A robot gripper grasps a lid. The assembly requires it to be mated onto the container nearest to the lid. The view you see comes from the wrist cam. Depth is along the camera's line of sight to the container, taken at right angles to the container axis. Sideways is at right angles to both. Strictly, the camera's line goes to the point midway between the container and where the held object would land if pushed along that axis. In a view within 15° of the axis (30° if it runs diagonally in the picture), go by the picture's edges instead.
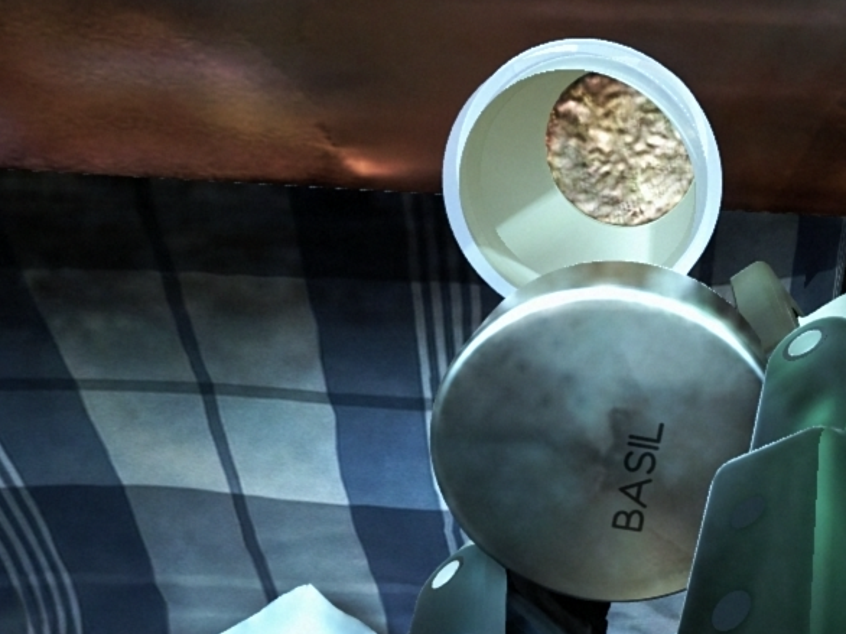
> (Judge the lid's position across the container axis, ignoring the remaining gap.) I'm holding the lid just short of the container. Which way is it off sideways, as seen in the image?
Right.
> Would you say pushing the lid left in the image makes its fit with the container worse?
No
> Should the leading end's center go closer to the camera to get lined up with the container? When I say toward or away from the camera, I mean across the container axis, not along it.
yes
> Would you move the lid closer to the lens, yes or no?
Yes
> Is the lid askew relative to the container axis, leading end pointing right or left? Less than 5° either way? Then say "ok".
ok
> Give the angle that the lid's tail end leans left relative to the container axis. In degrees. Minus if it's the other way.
+0.4
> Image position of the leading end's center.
(621, 414)
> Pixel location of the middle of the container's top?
(578, 198)
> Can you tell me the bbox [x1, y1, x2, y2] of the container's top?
[444, 50, 712, 323]
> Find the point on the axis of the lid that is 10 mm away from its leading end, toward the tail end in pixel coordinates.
(614, 449)
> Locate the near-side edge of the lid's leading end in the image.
(680, 271)
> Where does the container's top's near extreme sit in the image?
(624, 62)
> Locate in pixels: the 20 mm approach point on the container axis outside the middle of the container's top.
(554, 225)
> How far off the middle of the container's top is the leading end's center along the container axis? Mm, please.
Hard to tell from nearly end-on: roughly 13 to 25 mm. A look from the side would settle it.
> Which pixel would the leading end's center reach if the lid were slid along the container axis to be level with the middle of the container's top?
(629, 370)
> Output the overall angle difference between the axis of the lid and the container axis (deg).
0.4°
